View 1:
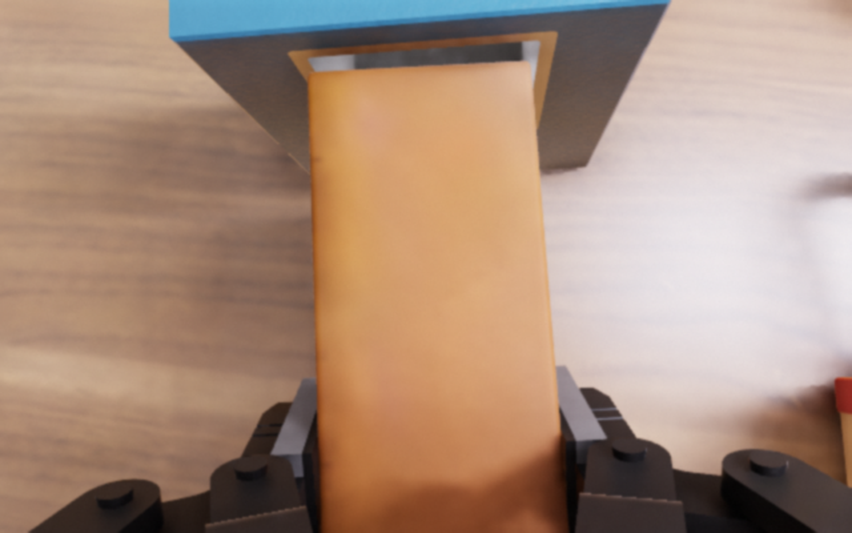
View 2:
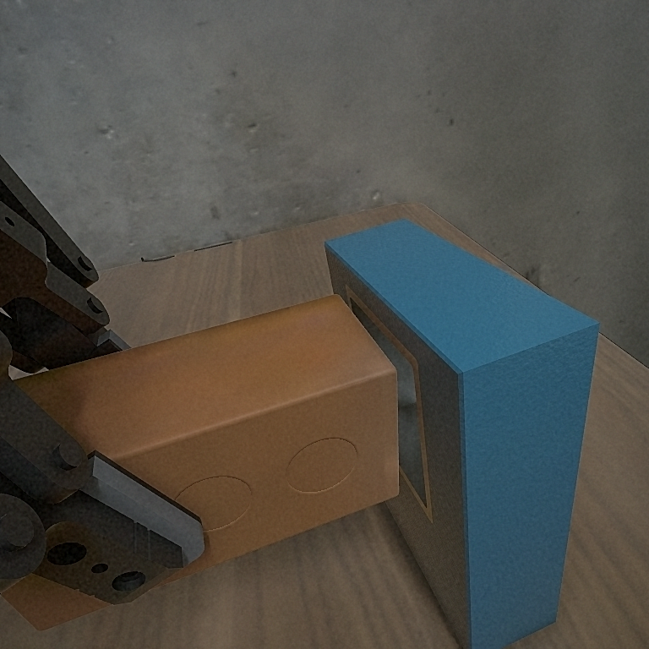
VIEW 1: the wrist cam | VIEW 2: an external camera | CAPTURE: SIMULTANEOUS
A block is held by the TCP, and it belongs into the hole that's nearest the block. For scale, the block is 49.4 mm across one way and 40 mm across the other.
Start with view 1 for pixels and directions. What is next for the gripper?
Swing the block's tail end 3.0° away from the viewer, pivoting on its leading end. Twist it 5.0° anticlockwise, as seen from its tail end. Move the block 3 mm to the right and 2 mm away from the viewer. Then slide it straight in.
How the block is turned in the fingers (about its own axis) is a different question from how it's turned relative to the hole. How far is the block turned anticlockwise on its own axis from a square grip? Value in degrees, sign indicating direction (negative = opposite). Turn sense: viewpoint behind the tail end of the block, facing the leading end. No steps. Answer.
-0.3
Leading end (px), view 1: (420, 114)
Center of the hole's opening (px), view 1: (433, 97)
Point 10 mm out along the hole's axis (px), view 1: (435, 142)
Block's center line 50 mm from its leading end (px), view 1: (433, 353)
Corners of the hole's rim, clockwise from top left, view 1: (306, 57), (540, 40), (527, 126), (356, 137)
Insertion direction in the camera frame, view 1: [-0.04, -0.99, 0.12]
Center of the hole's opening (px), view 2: (387, 398)
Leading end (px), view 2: (369, 392)
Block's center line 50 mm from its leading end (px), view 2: (202, 446)
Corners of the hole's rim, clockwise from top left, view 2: (349, 296), (412, 366), (427, 509), (370, 419)
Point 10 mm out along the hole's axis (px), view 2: (356, 410)
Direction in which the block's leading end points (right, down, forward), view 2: [0.94, -0.26, 0.21]
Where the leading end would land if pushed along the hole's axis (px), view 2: (382, 387)
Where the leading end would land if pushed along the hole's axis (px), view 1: (419, 94)
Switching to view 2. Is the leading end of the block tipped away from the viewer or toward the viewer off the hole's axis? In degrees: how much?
Away, 2.6°
